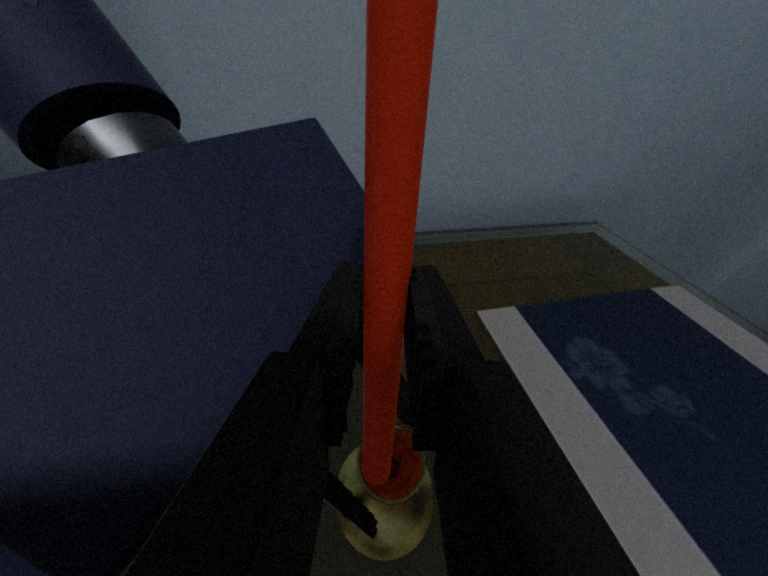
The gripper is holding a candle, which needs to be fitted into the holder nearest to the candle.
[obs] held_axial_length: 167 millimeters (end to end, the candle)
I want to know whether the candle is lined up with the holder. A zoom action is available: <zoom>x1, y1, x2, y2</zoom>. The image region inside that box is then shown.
<zoom>290, 376, 490, 576</zoom>
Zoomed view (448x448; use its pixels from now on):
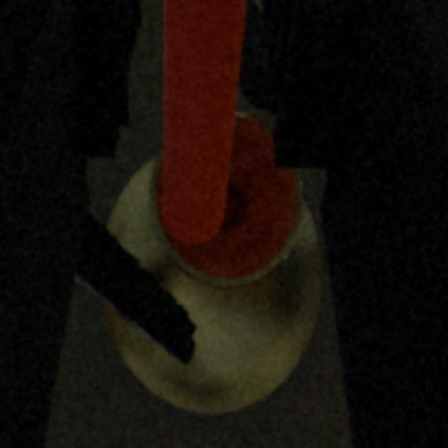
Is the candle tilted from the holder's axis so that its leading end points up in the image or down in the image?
Down
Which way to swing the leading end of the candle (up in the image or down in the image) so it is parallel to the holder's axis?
Up
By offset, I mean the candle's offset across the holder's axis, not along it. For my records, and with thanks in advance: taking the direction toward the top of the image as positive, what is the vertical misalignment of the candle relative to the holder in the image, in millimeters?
-9.9 mm
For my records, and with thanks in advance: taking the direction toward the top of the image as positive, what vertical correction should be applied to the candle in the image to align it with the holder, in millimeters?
+9.9 mm
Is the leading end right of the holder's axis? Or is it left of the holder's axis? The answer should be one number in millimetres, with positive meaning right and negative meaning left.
-7.8
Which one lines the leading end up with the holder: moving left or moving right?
Right
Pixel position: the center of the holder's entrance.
[226, 189]
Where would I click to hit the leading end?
[193, 210]
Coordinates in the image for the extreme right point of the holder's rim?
[293, 190]
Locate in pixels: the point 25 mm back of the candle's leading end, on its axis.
[197, 135]
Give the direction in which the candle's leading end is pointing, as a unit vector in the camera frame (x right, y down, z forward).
[-0.04, 0.85, 0.52]
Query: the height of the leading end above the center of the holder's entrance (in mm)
24.4
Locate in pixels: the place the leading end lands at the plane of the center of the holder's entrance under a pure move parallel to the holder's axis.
[190, 242]
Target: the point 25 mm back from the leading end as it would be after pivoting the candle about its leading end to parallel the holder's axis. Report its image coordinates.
[198, 167]
